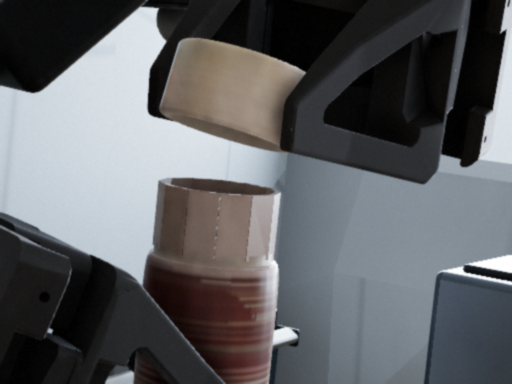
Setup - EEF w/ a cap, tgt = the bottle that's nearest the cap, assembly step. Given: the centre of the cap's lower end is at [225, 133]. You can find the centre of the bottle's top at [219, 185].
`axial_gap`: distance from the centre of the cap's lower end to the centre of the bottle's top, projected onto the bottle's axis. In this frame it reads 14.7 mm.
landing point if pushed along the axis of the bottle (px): [221, 186]

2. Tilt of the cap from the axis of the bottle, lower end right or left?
left

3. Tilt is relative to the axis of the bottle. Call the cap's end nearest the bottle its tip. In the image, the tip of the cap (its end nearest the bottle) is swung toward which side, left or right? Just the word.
left
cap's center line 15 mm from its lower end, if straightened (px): [230, 80]
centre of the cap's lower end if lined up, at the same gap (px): [224, 133]
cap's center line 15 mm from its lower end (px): [241, 82]

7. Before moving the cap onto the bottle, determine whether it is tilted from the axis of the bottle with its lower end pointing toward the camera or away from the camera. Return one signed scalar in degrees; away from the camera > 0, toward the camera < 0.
-9

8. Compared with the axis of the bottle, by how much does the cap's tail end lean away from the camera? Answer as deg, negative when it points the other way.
9
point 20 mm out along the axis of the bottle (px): [226, 114]

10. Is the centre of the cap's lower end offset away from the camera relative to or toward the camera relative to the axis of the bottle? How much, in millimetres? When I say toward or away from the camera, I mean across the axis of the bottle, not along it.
Hard to tell from this view: somewhere between 5 mm toward and 6 mm away. A closer look or another angle would help.
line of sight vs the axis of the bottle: 83 degrees
